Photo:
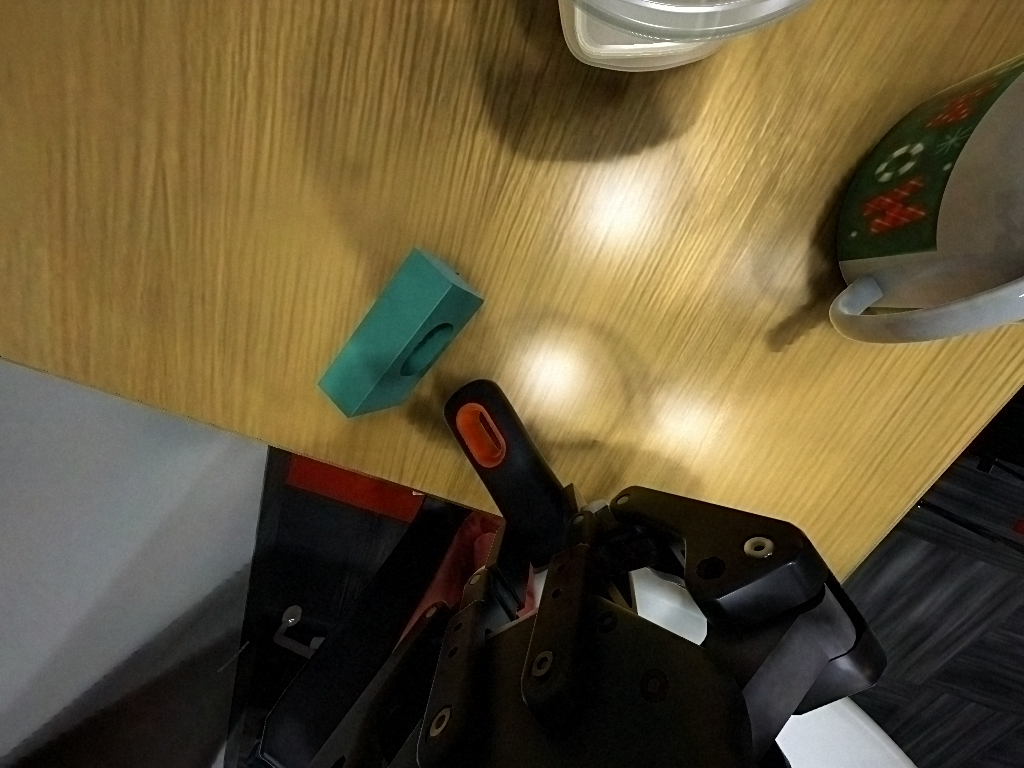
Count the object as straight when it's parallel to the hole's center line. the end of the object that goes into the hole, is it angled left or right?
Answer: right

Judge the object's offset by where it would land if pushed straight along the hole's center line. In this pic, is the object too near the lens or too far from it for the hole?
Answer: Too far

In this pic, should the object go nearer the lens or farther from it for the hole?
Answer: Nearer

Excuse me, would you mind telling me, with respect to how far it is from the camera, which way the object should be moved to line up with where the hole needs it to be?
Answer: Nearer the camera
